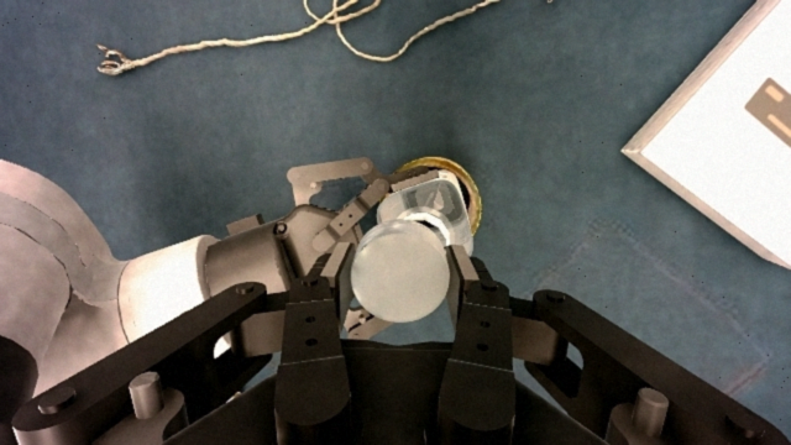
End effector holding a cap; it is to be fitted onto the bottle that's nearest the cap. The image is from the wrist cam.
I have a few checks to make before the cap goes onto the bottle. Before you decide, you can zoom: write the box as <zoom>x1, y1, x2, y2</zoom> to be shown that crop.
<zoom>330, 170, 520, 360</zoom>
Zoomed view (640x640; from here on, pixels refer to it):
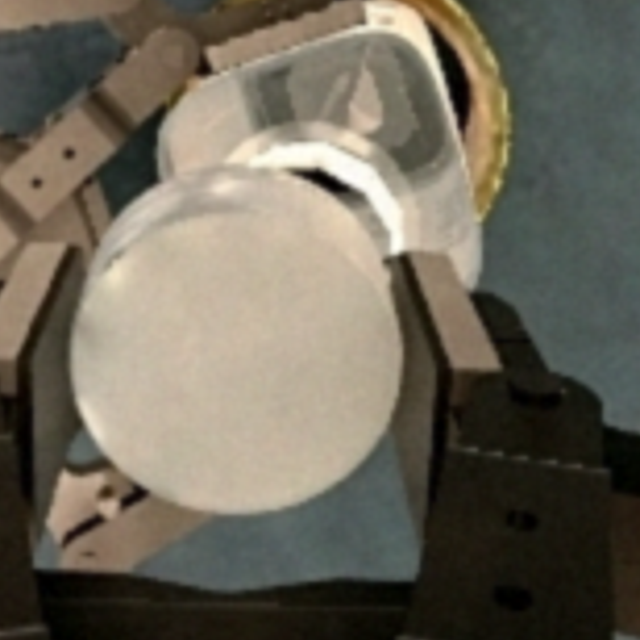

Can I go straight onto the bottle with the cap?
Not yet. Swing the cap's rear end 8° left and 2° toward the camera, pivoting on its leading end. Shift the cap 5.8 mm right and 2.6 mm away from the camera. Then guide it straight on.
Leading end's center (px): [237, 311]
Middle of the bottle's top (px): [298, 261]
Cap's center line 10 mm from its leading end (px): [235, 341]
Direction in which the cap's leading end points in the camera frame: [0.03, -0.28, 0.96]
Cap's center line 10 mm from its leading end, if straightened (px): [226, 335]
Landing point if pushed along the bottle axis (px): [270, 234]
